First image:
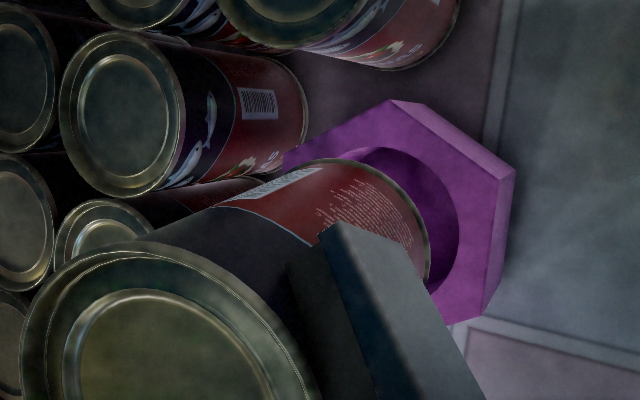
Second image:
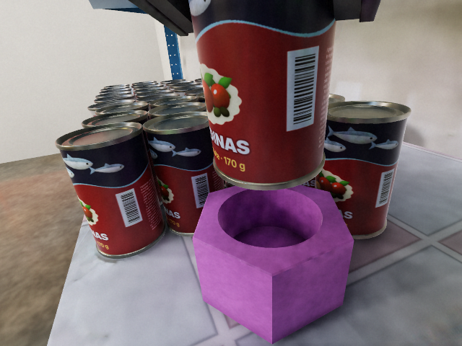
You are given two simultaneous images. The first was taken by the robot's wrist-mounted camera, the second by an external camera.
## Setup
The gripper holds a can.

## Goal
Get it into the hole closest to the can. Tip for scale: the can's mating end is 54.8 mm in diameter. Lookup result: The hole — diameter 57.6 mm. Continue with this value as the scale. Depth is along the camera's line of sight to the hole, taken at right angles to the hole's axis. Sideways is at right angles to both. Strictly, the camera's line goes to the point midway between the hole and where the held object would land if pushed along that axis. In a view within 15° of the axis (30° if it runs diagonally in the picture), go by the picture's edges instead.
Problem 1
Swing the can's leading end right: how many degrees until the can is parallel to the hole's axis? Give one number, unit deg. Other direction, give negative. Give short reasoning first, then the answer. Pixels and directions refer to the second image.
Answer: Leading end at [267, 158]
50 mm back along its center line: [263, 50]
If it were straight, that would be at [266, 48]
The difference has a component of 2.5 px left
At about 2.46 px/mm, that's 2.5 / 2.46 = 1.0 mm
Its tail end leans asin(1.0 / 50) = 1° that way, so its leading end points right
Answer: -1
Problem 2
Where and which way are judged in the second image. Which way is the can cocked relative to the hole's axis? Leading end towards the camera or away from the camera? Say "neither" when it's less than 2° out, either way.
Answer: away
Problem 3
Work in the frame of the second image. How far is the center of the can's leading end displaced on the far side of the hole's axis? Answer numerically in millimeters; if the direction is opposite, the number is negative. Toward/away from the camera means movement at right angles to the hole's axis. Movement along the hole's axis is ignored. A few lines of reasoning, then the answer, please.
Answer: The second image: leading end at [267, 158], hole at [268, 212]
The first image: leading end at [337, 249], hole at [375, 229]
Let g be the gap along the axis, d the offset away from the second image's camera, and s the offset to the right in the second image
s ≈ -0.3 mm
In the second image it looks 26.9 mm out along the axis: 0.82 g + 0.57 d = 26.9
In the first image it looks 0.4 mm across the axis (down is positive): -0.91 d - 0.42 s = 0.4
Solving: g = 33.0 mm, d = -0.3 mm
Answer: -0.3
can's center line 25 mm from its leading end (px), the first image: [306, 278]
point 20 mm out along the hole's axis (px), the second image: [268, 180]
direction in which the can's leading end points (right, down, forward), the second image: [0.11, 0.84, 0.54]
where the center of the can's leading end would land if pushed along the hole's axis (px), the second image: [267, 212]
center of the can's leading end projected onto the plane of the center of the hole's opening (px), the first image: [375, 231]
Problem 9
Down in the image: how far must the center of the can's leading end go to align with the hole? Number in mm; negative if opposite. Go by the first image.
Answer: -0.4
